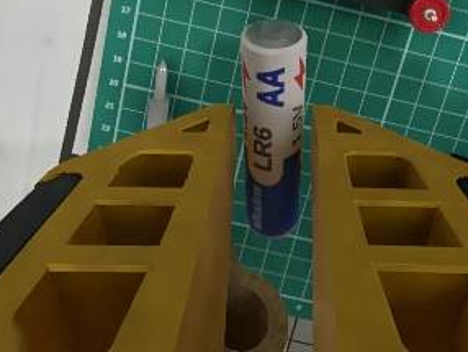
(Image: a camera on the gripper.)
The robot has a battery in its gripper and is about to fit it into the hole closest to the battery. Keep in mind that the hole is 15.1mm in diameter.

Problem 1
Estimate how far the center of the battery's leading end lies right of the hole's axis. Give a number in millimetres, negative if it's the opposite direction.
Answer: 2
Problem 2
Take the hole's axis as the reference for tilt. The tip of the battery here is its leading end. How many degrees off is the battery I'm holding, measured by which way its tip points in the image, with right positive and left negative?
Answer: 10.2°
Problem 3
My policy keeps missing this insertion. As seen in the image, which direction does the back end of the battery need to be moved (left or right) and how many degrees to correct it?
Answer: Right, 10.2 degrees
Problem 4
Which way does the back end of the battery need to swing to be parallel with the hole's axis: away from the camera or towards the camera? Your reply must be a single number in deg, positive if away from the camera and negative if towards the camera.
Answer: 11.4
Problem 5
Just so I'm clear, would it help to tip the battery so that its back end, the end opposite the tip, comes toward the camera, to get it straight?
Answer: No
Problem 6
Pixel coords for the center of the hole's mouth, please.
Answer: [239, 316]
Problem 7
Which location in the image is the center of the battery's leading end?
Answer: [272, 215]
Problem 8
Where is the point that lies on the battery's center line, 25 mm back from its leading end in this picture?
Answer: [273, 131]
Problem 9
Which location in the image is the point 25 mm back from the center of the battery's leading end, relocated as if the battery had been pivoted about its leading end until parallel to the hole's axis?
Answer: [297, 122]
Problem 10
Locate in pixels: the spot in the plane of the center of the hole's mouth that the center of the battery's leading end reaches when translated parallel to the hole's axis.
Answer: [246, 316]
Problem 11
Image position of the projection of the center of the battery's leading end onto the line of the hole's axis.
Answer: [265, 214]
